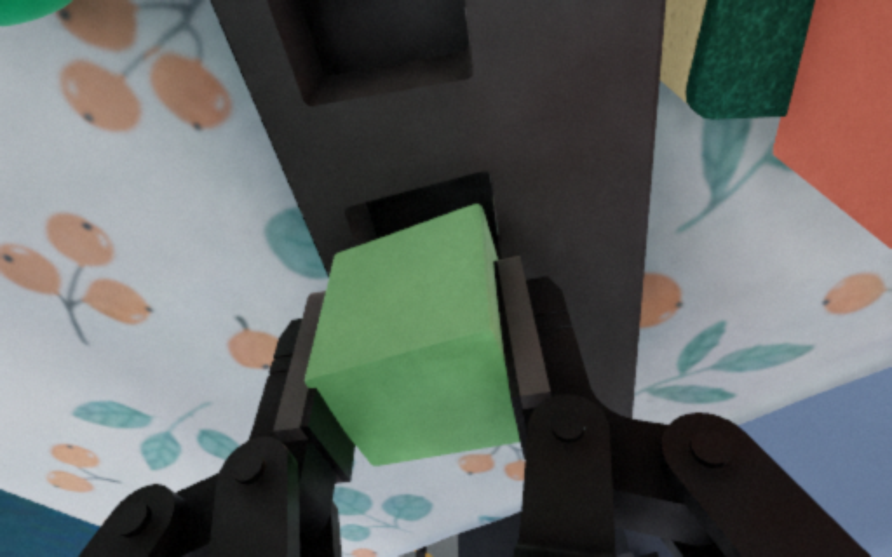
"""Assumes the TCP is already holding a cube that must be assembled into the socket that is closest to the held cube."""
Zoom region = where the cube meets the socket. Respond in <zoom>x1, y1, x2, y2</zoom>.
<zoom>190, 30, 620, 460</zoom>
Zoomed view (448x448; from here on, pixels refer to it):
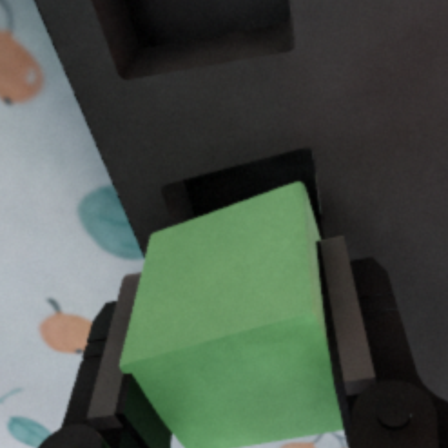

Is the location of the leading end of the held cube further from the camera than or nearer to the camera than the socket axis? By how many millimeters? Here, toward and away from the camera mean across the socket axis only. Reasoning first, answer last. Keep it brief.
Leading end at [247, 261], socket at [249, 226]
Gap along the axis ≈ 12.4 mm
Pushed straight in, it lands at [248, 231]
Its miss has a component of 5.5 px further from the camera
Scale that way ≈ 3.12 px/mm
Offset = 5.5 / 3.12 = 1.8 mm
So: 1.8 mm further

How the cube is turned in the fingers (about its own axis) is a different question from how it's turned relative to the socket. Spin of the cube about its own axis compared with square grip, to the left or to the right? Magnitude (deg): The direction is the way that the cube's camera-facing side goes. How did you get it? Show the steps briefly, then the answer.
Across its leading end, its midline runs from [175, 278] to [322, 242]
Square in the fingers, that would run from [173, 274] to [323, 247]
So it's rolled about 5° to the left
So: 5 degrees left

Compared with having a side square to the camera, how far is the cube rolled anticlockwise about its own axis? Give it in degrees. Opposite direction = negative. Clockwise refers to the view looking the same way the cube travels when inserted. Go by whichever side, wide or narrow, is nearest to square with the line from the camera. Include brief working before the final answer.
Across its leading end, its midline runs from [175, 278] to [322, 242]
Square to the camera, that would run from [169, 260] to [323, 261]
So it's rolled about 19° anticlockwise
So: +19

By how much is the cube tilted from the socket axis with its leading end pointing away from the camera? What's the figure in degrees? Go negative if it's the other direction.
-2

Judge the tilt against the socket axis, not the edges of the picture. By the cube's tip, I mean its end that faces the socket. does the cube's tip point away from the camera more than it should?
no

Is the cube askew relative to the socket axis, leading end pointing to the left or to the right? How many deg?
1 degree left

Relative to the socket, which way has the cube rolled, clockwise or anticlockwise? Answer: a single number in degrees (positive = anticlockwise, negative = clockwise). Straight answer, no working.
+6

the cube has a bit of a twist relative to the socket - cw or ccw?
ccw
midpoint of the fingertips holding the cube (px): [242, 302]
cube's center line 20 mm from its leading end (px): [246, 322]
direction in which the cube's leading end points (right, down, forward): [-0.02, -0.66, 0.75]
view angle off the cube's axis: 41 degrees
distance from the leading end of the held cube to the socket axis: 1.8 mm
